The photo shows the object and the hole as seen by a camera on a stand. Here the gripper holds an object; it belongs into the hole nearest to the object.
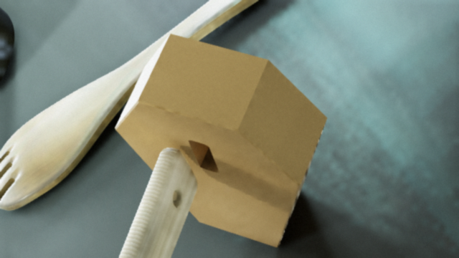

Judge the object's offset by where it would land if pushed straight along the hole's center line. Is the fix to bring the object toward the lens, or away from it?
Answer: Toward the lens, 6.4 mm.
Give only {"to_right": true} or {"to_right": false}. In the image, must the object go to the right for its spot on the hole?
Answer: {"to_right": true}
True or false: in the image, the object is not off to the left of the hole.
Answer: False
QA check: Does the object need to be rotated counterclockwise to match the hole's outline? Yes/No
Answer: No
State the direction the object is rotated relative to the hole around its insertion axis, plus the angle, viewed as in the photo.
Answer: counterclockwise, 13°
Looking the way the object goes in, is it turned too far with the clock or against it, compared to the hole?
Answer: Against it
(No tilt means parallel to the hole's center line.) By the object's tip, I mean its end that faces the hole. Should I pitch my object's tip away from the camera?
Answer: No.
